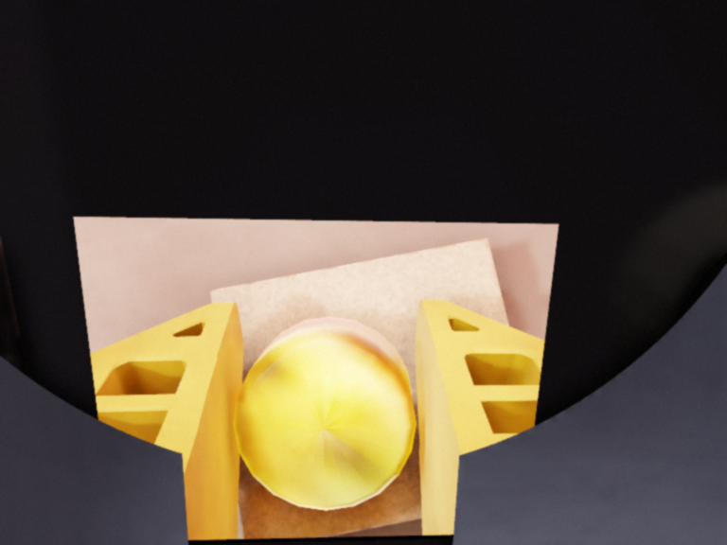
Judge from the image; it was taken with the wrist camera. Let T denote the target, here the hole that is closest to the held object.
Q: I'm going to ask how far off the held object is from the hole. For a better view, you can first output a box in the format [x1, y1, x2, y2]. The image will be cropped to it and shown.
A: [170, 240, 470, 540]
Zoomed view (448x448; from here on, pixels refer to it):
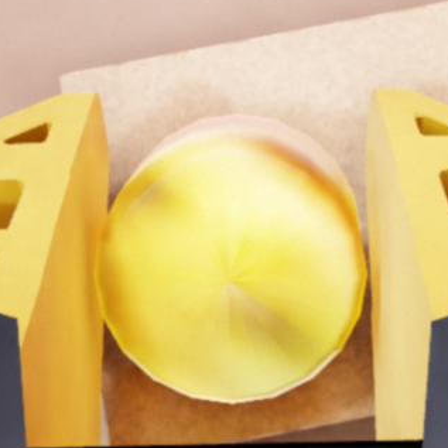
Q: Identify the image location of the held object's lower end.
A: [239, 230]
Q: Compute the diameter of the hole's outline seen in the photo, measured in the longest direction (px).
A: 237
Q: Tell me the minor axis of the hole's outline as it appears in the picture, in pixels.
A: 228
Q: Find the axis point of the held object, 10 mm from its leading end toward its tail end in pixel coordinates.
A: [233, 258]
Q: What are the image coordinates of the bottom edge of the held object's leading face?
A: [240, 344]
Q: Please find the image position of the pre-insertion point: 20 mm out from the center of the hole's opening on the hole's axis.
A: [231, 226]
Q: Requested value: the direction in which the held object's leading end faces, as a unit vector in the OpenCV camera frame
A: [0.02, -0.13, 0.99]
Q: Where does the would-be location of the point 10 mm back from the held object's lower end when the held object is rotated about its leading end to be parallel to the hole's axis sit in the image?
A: [232, 228]
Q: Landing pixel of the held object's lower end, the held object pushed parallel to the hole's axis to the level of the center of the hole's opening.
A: [243, 232]
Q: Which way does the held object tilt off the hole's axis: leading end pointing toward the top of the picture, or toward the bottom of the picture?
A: Up
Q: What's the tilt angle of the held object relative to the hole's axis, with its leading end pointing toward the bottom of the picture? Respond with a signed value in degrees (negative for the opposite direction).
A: -20
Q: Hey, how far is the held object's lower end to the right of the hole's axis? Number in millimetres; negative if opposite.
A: -0.1
